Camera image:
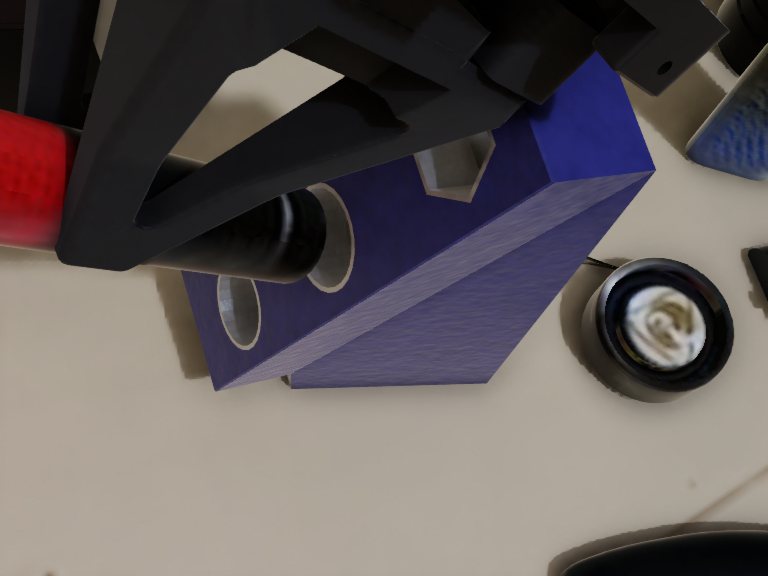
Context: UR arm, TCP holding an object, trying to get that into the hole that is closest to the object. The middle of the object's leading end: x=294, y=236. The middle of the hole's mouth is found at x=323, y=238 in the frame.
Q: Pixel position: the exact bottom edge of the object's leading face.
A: x=294, y=283

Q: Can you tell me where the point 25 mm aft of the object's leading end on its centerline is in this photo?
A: x=212, y=220

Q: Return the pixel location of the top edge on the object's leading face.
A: x=295, y=189

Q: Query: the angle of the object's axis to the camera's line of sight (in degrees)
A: 44.0

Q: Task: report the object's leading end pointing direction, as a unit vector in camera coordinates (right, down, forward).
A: [0.61, 0.09, 0.79]

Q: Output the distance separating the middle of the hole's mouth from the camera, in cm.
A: 21.8 cm

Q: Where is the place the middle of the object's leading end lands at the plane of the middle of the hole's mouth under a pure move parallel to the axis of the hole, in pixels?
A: x=324, y=232

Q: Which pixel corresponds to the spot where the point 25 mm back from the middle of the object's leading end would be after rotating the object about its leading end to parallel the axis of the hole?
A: x=194, y=249

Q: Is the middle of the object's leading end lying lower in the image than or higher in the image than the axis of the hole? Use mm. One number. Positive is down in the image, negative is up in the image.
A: -1.4

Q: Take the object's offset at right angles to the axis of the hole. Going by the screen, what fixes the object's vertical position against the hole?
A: Bring it lower

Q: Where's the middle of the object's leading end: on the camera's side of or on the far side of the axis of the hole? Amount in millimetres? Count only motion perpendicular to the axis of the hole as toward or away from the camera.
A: 0.9 mm to the camera's side

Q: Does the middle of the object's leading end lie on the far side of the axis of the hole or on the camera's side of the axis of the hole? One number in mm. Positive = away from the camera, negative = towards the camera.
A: -0.9

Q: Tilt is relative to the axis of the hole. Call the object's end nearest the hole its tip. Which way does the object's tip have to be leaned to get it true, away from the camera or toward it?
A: Toward

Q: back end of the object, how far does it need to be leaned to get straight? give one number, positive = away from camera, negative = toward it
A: +17.7°

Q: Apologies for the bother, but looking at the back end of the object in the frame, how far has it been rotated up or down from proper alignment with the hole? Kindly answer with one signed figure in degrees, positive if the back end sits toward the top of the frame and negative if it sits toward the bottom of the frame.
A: +12.9°

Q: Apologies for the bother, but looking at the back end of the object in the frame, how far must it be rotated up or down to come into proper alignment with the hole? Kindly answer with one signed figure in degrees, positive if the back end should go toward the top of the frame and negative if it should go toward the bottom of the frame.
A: -12.9°
